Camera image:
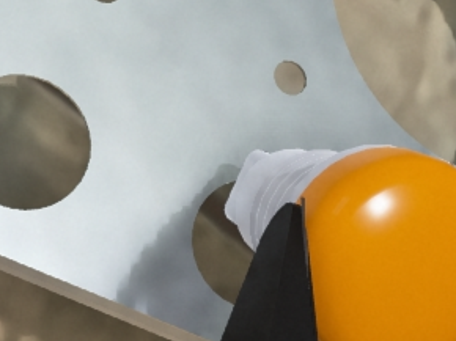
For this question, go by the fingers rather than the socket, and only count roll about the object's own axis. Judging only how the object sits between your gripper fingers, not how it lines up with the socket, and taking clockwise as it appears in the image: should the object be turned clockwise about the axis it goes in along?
No

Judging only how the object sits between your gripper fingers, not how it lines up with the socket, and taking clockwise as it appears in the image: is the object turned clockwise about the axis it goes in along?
Yes

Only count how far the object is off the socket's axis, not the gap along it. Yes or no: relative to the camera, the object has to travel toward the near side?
Yes

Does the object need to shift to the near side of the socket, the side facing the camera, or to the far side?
near

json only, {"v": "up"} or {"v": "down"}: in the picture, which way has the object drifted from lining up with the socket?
{"v": "up"}

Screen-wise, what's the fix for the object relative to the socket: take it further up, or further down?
Take it further down on the screen.

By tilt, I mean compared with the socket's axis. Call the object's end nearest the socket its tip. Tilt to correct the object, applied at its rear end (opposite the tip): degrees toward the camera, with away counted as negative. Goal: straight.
-14°

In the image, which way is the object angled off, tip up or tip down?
Tip up

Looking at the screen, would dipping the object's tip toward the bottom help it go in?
Yes
